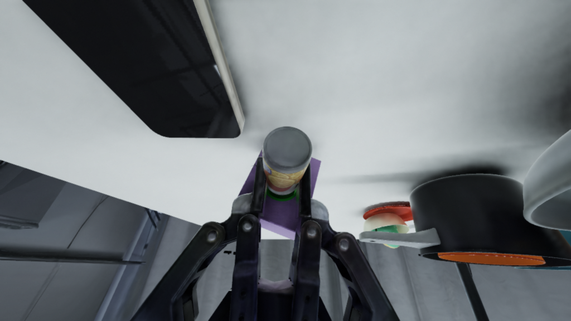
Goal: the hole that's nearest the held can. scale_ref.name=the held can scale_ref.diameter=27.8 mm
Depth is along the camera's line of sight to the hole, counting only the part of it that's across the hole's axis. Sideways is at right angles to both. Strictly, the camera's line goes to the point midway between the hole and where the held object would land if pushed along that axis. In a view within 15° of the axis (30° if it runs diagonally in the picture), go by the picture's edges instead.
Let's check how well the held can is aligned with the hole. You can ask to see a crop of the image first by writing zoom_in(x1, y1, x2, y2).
zoom_in(240, 110, 360, 230)
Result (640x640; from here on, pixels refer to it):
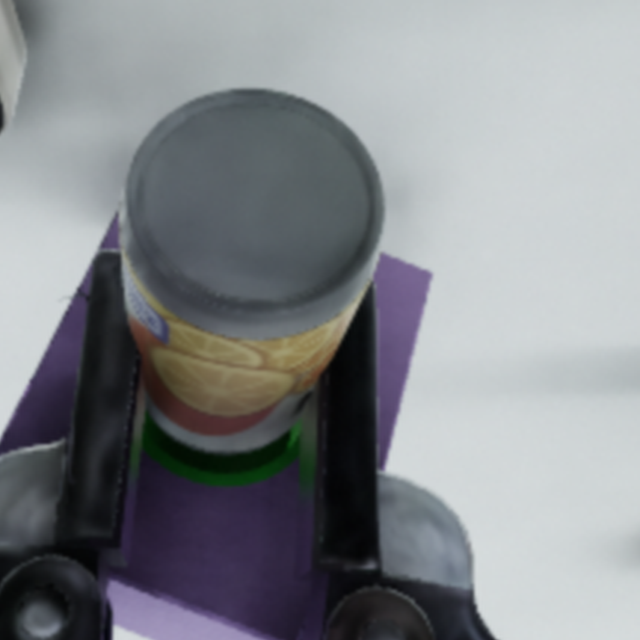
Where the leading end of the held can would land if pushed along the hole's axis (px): (216, 384)
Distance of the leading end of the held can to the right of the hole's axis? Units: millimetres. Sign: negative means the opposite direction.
-1
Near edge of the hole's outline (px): (182, 463)
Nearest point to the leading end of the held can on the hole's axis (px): (229, 366)
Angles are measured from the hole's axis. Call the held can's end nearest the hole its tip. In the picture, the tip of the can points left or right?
right
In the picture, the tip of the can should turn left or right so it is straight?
left
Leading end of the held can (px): (224, 366)
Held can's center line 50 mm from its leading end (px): (256, 197)
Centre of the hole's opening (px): (220, 384)
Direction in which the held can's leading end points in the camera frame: [-0.08, 0.44, 0.90]
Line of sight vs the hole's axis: 27°
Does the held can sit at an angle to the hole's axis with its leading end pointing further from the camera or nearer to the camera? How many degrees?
Further, 8°
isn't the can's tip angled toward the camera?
no
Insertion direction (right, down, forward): [-0.22, 0.51, 0.83]
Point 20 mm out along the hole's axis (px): (250, 324)
